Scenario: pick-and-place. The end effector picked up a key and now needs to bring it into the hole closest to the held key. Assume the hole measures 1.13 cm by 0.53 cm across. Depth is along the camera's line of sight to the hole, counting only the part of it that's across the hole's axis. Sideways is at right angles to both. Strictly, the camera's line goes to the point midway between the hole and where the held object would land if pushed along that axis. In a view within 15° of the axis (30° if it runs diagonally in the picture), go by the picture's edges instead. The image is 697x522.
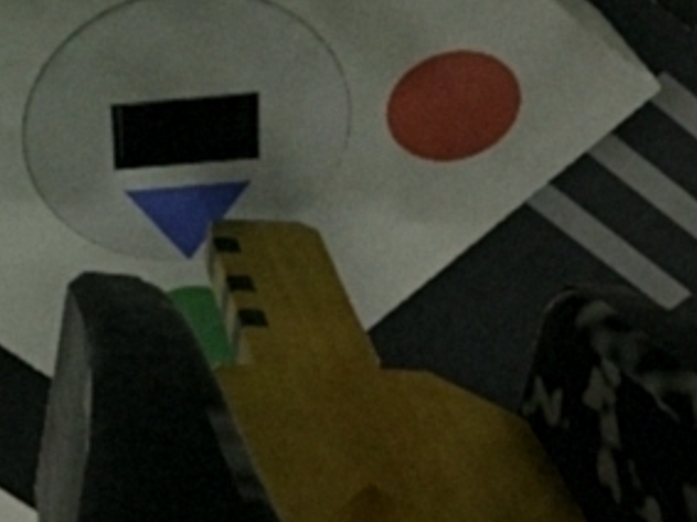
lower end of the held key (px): (254, 228)
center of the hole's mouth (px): (185, 131)
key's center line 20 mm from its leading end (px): (305, 360)
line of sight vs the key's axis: 33°
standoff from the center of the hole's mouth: 4 mm
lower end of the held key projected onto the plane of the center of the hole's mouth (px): (245, 203)

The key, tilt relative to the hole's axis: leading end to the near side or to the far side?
far side

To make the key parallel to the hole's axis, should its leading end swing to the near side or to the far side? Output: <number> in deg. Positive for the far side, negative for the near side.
-5

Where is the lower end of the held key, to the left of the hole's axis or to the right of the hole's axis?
right

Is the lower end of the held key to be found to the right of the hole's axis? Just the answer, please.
yes

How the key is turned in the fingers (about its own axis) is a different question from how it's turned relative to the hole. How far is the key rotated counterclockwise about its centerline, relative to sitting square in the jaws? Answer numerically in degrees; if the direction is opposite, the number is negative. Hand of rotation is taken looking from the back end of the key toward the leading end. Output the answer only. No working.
3

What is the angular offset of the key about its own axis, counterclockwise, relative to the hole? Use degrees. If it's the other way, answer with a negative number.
-8

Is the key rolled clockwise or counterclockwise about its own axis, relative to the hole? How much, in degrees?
clockwise, 8°

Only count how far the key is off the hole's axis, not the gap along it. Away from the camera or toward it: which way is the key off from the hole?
away
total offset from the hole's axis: 10 mm
